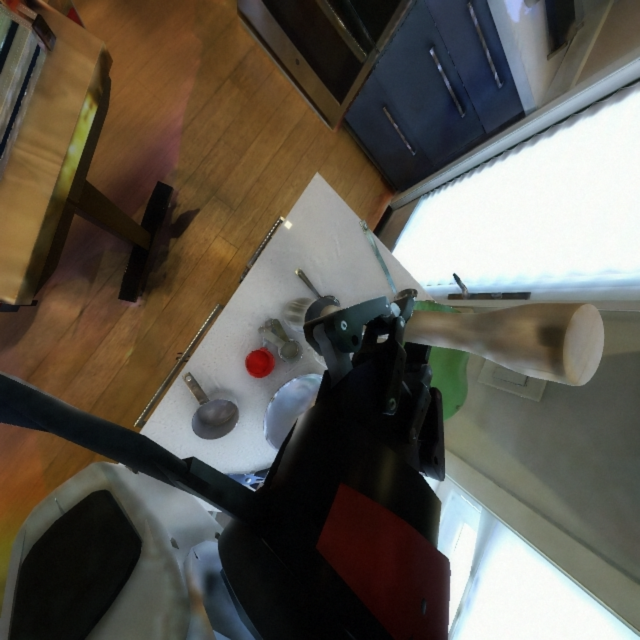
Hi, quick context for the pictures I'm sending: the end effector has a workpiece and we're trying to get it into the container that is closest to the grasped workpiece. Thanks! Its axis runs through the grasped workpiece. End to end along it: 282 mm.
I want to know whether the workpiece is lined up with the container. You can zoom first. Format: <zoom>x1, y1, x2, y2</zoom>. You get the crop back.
<zoom>270, 270, 370, 370</zoom>
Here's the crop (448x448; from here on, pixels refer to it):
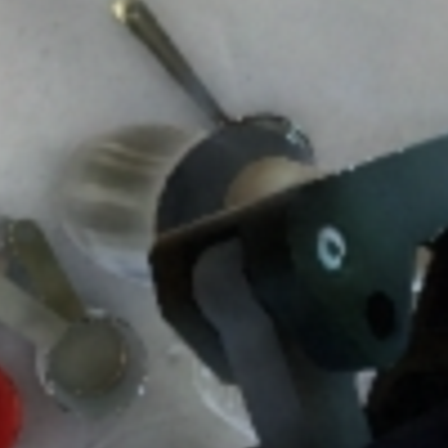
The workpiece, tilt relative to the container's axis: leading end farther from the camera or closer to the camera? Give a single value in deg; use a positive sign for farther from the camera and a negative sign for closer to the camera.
6
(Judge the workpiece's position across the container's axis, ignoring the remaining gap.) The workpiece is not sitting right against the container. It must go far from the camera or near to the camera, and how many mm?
Near to the camera, by 7.5 mm.
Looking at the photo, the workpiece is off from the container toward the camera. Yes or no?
No
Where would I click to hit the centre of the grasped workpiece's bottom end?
(272, 209)
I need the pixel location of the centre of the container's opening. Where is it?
(247, 224)
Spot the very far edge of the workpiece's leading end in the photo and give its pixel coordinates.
(317, 219)
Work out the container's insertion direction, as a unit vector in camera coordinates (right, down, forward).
[-0.42, -0.10, 0.90]
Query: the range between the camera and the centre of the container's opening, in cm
34.7 cm
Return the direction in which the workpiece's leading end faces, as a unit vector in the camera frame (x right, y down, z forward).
[-0.34, -0.06, 0.94]
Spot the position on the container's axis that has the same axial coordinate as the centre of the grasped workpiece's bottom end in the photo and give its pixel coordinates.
(252, 225)
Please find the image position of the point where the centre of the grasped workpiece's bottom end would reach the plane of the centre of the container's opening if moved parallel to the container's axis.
(267, 209)
